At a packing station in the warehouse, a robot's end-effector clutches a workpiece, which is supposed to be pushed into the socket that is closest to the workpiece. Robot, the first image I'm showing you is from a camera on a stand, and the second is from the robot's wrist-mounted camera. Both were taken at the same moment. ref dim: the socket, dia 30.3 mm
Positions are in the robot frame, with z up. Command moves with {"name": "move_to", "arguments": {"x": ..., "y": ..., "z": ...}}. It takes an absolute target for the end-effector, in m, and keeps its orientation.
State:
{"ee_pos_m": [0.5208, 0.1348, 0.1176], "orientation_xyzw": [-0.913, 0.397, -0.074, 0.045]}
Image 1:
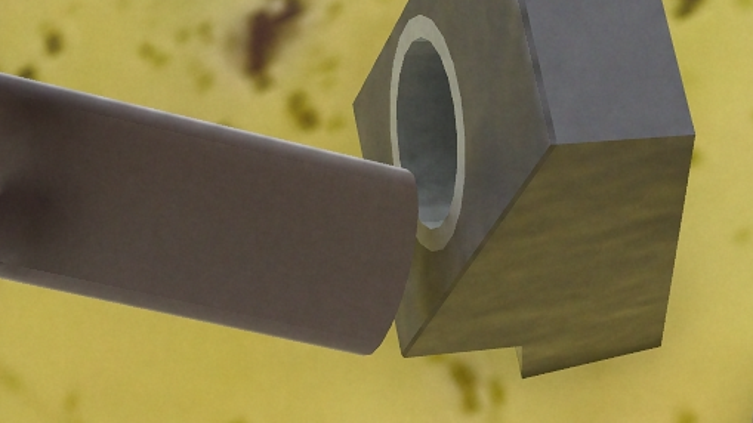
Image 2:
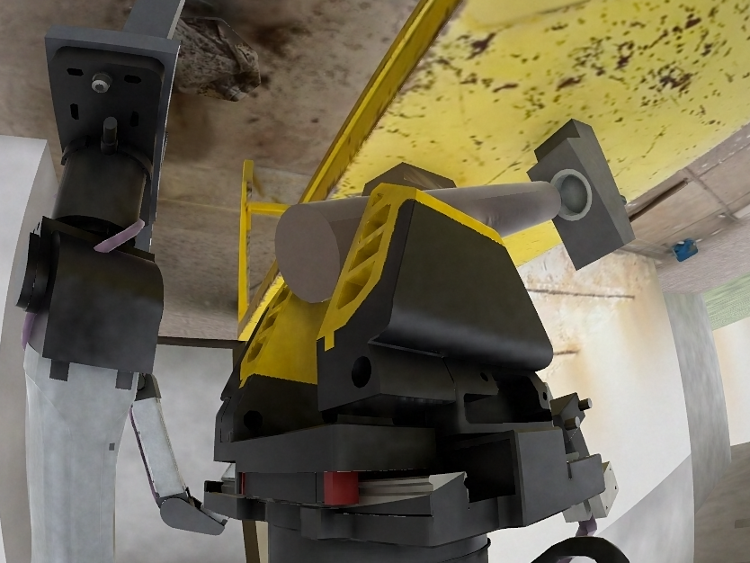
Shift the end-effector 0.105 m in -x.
{"name": "move_to", "arguments": {"x": 0.4158, "y": 0.1348, "z": 0.1176}}
